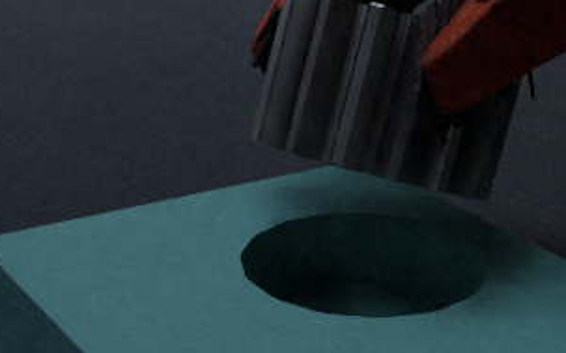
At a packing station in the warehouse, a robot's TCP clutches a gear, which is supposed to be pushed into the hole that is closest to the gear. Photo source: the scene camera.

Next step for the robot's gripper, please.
Swing the gear's top 12 degrees left and 18 degrees towards the camera, pivoting on its lower end. Move the gear 0.0062 m towards the camera. Then slide it straight in.
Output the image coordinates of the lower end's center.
(368, 170)
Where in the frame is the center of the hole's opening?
(364, 259)
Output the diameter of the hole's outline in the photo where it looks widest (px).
247 px
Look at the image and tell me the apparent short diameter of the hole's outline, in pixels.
104 px
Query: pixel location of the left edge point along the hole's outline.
(240, 253)
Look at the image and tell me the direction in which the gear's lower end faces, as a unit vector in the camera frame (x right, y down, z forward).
[-0.25, 0.96, 0.13]
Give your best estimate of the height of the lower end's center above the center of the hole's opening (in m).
0.0142 m
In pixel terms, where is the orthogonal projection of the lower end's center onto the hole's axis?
(368, 182)
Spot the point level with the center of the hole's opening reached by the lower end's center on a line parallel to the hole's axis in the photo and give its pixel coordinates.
(365, 245)
